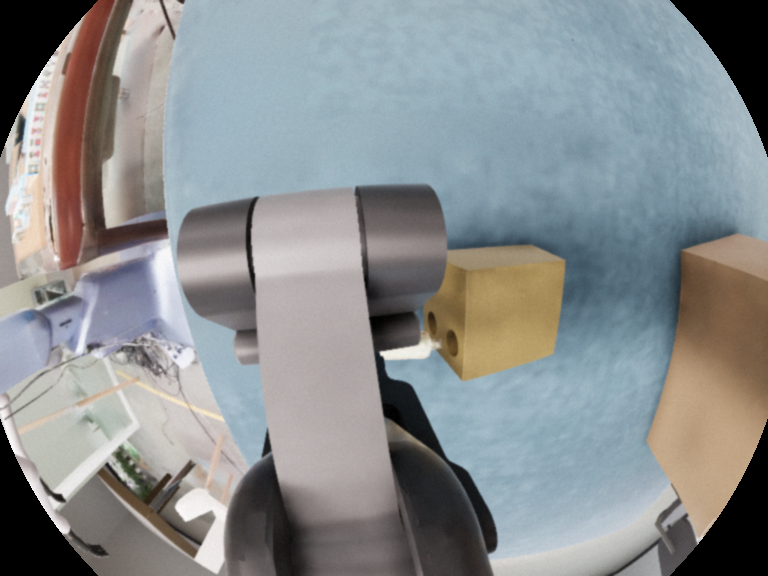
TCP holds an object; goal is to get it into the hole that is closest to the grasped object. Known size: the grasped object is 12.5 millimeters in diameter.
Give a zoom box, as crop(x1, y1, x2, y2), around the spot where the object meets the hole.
crop(390, 290, 490, 390)
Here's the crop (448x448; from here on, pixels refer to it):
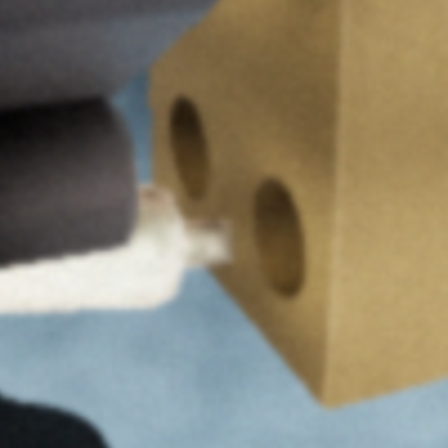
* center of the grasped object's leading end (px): (229, 241)
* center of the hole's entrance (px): (278, 238)
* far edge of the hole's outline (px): (256, 243)
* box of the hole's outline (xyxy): [253, 176, 306, 299]
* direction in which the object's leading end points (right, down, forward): [1.00, -0.04, -0.07]
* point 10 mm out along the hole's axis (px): (191, 255)
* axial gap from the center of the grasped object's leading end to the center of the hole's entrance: 6.6 mm
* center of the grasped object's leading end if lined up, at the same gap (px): (221, 249)
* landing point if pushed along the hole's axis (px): (286, 230)
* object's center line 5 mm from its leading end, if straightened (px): (183, 250)
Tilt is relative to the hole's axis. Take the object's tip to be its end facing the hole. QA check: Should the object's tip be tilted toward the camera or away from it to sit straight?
The tip should be tilted 13° away from the camera.
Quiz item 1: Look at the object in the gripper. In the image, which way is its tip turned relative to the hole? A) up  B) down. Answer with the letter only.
B
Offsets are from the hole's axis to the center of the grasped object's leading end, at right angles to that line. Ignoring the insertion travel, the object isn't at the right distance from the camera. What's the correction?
Move it farther from the camera.
